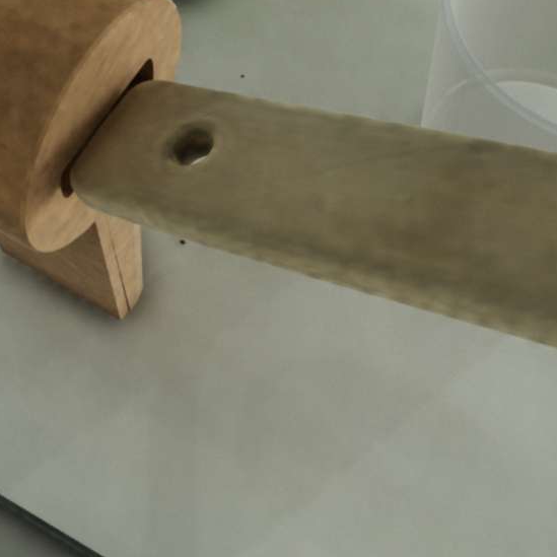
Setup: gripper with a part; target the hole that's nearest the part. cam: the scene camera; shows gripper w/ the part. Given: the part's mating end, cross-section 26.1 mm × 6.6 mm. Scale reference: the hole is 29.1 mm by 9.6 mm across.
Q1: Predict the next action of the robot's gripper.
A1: Swing the part's tail end 11 deg toward the bottom of the picture and 22 deg to the far side, pivoting on its leading end. Move the part 1.9 mm toward the top of the picture and 5.6 mm to the far side. Then guide it straight in.

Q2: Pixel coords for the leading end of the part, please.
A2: [104, 137]

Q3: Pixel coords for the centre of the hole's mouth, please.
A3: [109, 127]

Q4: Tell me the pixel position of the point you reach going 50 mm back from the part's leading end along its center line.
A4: [367, 201]

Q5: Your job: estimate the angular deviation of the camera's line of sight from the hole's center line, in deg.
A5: 70 deg

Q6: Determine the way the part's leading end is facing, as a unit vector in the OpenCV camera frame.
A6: [-0.77, -0.15, 0.61]

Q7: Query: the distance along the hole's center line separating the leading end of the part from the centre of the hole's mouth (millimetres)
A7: 2.0 mm

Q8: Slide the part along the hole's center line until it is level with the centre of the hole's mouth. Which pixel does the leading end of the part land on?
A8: [94, 131]

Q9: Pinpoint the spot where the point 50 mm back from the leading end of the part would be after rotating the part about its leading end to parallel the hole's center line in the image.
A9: [373, 279]

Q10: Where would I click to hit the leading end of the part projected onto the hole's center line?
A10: [118, 132]
